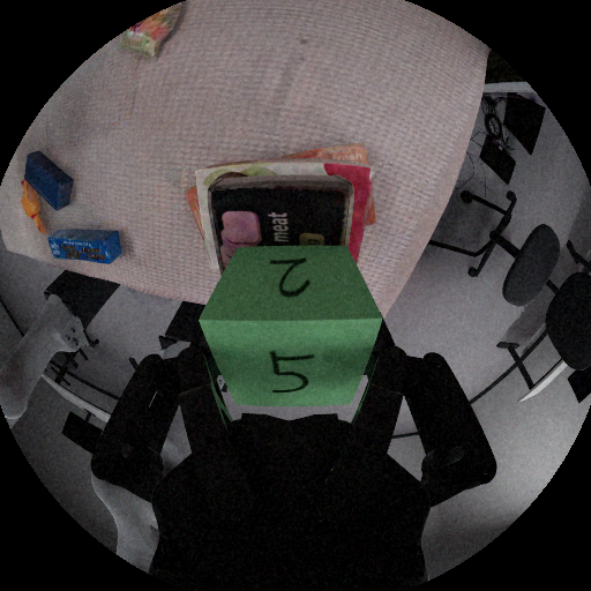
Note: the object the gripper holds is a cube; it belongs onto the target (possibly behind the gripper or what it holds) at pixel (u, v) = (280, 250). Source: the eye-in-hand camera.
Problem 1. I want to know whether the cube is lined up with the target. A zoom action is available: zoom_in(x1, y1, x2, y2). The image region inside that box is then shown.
zoom_in(140, 170, 420, 450)
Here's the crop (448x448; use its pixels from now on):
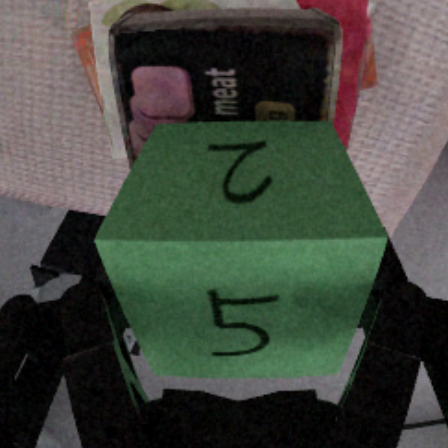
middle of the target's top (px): (224, 129)
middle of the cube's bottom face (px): (244, 194)
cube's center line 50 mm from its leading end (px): (243, 280)
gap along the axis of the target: 6 mm
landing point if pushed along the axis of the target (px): (245, 185)

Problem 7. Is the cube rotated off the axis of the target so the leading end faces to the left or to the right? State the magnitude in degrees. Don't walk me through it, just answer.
left, 0.5 deg

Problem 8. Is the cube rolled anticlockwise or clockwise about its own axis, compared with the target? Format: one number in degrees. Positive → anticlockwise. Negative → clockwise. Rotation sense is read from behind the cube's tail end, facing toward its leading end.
0.5

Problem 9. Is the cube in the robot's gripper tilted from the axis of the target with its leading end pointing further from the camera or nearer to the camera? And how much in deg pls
further, 3.5 deg

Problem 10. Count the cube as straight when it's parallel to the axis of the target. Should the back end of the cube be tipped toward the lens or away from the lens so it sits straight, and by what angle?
Away from the lens, 3.5°

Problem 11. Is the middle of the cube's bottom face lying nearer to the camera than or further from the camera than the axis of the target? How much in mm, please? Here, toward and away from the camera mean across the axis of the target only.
further, 27 mm

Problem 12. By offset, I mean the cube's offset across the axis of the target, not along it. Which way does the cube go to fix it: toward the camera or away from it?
Toward the camera, 27 mm.
